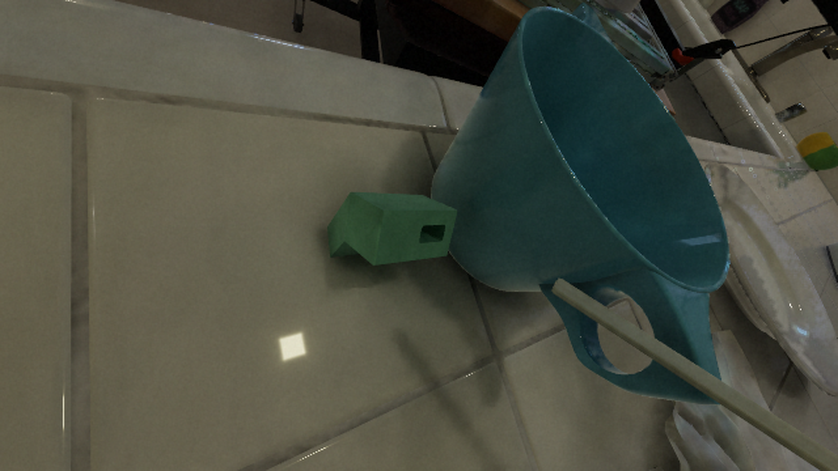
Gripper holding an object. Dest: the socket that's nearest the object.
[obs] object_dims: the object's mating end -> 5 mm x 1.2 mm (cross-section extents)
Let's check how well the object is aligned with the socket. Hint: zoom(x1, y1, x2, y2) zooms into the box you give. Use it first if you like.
zoom(310, 31, 750, 471)
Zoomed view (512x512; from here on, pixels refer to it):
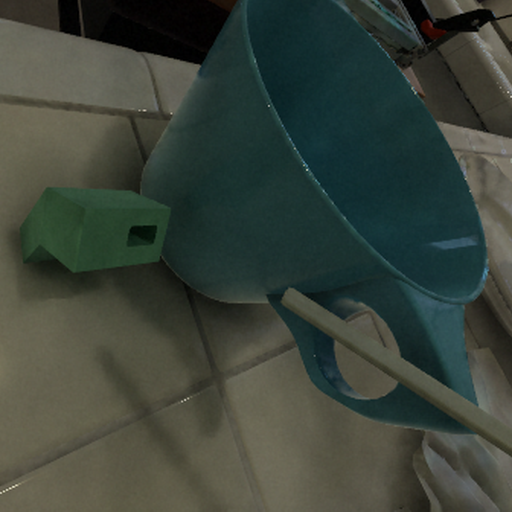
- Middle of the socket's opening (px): (142, 235)
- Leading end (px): (284, 294)
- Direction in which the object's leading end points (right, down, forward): [-0.77, -0.55, 0.32]
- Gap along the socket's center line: 34.5 mm
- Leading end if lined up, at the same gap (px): (275, 309)
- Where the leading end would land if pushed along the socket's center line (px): (149, 225)

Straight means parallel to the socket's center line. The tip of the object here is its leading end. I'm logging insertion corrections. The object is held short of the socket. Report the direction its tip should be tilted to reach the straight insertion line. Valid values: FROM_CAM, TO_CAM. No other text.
FROM_CAM

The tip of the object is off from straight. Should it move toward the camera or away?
away

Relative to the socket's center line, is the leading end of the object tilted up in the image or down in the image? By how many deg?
Up, 7°

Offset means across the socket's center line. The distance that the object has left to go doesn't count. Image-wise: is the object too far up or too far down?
Too far up

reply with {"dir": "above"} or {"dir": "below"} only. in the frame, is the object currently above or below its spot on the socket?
{"dir": "above"}

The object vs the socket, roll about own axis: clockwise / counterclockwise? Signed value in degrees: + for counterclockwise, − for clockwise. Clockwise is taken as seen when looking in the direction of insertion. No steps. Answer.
+9
